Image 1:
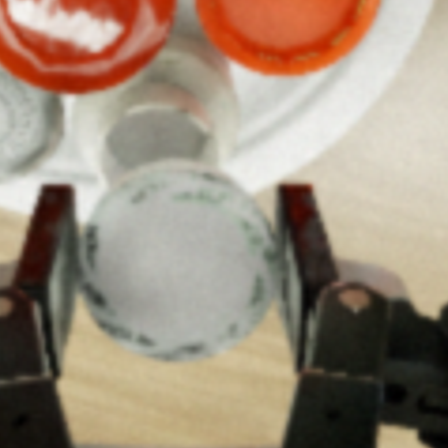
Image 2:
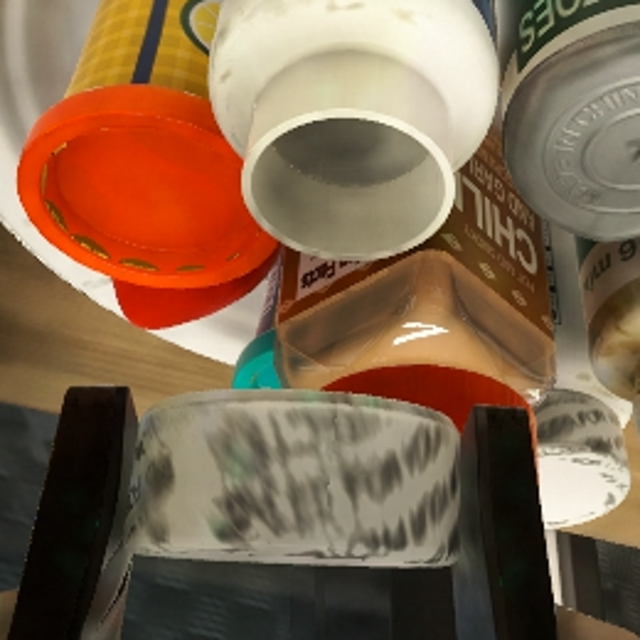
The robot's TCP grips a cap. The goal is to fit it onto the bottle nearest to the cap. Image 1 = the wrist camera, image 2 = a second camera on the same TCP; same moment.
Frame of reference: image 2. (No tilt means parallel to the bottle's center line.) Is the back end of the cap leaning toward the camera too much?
No
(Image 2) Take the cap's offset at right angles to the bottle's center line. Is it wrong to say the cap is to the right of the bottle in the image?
Yes
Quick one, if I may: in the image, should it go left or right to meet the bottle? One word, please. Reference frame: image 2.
right
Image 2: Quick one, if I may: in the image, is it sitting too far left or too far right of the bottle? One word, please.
left
